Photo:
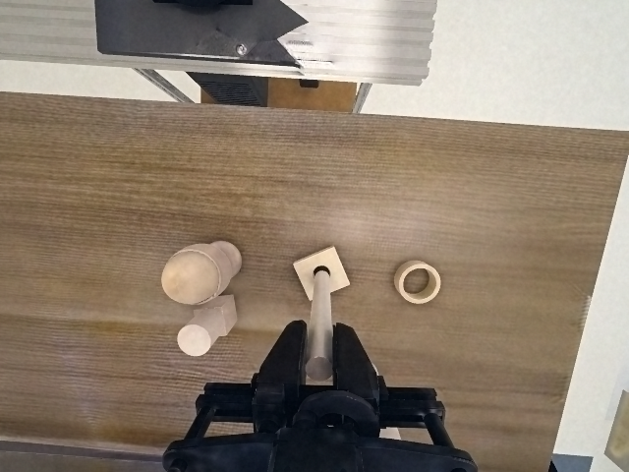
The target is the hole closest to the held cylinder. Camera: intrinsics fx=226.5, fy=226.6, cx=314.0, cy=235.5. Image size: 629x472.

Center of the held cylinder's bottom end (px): (322, 277)
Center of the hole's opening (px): (321, 274)
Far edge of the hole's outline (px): (321, 282)
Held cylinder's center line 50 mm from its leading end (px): (322, 301)
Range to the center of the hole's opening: 23.3 cm
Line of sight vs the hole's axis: 18 degrees
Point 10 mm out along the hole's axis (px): (321, 277)
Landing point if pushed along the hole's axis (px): (322, 277)
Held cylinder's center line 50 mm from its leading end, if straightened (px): (322, 297)

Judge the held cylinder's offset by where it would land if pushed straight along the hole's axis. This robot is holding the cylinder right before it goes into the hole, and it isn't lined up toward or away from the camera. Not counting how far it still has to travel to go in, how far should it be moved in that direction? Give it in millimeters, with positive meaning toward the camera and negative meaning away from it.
+3.5 mm

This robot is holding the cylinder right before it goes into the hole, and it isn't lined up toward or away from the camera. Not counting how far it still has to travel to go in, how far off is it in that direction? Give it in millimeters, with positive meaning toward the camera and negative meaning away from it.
-3.5 mm

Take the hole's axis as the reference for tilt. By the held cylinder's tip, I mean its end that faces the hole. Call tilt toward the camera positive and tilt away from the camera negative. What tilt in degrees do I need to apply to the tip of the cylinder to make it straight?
-4°

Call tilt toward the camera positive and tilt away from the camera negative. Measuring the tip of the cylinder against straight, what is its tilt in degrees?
+4°
